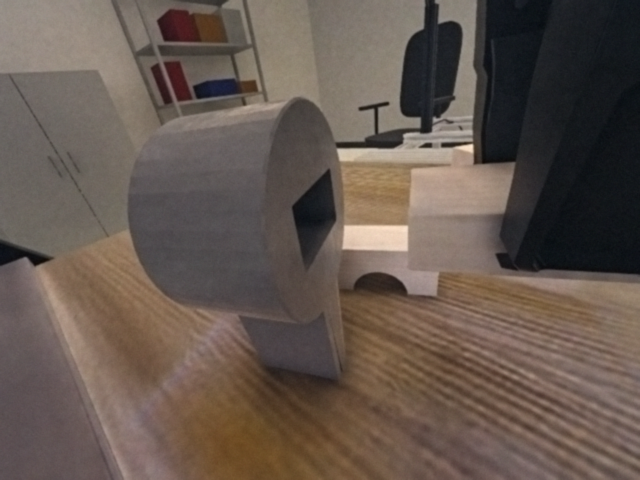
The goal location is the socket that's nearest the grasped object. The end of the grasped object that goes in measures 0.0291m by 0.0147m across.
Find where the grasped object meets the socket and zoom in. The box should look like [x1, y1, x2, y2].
[200, 60, 530, 390]
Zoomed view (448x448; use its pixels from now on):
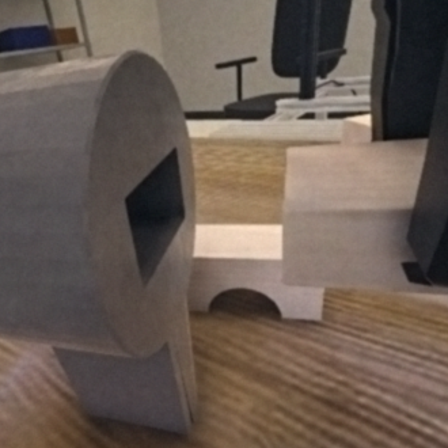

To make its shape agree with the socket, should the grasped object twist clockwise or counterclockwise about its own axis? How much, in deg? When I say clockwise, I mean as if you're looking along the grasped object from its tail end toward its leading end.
clockwise, 3°

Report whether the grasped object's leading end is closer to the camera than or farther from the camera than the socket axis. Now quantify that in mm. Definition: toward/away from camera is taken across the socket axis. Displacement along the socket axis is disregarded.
closer, 5 mm

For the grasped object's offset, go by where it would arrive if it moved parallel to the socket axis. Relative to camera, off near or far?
Near

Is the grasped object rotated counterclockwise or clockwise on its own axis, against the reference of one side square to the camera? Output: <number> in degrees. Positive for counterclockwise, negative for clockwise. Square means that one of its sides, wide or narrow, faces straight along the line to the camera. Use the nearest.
27

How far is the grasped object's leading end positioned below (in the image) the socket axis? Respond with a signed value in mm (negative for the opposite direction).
0
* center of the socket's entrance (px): (161, 210)
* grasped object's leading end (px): (284, 208)
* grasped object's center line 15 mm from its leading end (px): (373, 207)
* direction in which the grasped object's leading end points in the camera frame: [-0.94, -0.02, 0.33]
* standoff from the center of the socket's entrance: 26 mm
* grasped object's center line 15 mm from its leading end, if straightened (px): (373, 207)
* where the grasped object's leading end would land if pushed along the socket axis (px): (154, 209)
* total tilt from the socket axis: 0°
